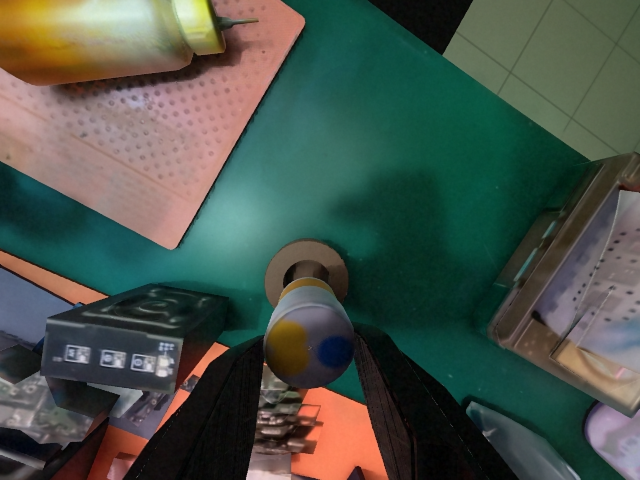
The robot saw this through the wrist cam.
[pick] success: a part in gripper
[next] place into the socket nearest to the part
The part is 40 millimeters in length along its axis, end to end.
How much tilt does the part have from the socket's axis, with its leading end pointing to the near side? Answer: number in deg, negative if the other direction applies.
-1
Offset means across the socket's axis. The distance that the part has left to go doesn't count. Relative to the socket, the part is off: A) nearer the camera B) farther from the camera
B
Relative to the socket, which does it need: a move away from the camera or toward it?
toward
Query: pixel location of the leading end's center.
(307, 303)
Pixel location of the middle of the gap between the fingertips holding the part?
(309, 323)
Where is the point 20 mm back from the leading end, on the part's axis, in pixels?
(307, 321)
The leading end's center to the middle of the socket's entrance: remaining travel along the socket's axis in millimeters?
25.0 mm
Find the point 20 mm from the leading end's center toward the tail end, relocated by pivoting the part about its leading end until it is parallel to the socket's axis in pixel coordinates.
(307, 322)
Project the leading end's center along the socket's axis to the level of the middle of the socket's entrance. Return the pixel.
(307, 287)
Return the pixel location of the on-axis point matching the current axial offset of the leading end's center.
(307, 297)
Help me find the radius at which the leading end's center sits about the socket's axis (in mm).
3.7 mm
